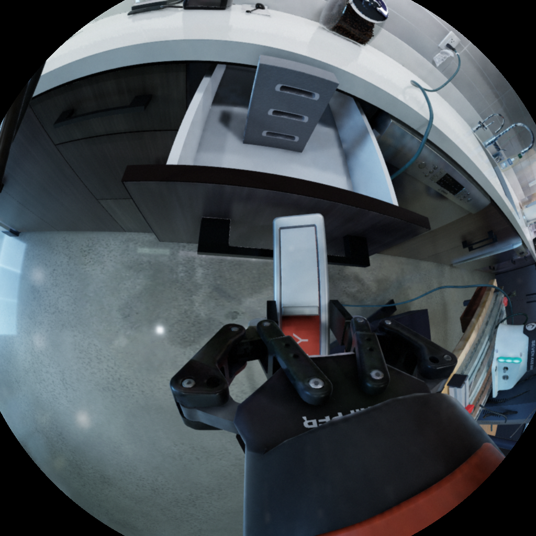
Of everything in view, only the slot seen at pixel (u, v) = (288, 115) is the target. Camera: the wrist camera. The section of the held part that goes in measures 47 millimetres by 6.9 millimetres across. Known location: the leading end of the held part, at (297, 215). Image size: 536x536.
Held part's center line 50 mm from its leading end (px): (300, 269)
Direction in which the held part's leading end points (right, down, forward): [0.00, -0.98, 0.20]
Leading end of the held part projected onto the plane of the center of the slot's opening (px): (287, 102)
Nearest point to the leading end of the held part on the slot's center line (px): (297, 226)
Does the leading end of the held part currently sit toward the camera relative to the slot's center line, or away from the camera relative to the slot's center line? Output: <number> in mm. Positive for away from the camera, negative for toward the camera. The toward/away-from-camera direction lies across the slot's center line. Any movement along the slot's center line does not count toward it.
-23.9
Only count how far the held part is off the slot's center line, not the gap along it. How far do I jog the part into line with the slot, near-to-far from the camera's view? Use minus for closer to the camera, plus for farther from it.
+23.9 mm
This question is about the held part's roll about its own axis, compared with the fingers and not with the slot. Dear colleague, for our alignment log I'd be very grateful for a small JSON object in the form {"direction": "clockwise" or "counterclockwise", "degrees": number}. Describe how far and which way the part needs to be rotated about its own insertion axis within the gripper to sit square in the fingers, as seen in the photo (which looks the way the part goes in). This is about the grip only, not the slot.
{"direction": "clockwise", "degrees": 17.4}
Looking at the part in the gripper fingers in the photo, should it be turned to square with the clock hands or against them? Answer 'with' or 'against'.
with
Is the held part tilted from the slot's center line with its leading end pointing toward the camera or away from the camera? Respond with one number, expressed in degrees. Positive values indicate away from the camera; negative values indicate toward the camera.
-1.5
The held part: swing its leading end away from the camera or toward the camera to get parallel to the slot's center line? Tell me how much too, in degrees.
Away, 1.5°
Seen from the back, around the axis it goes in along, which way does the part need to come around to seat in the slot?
Clockwise
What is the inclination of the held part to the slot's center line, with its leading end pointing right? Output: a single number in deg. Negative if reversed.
-0.1
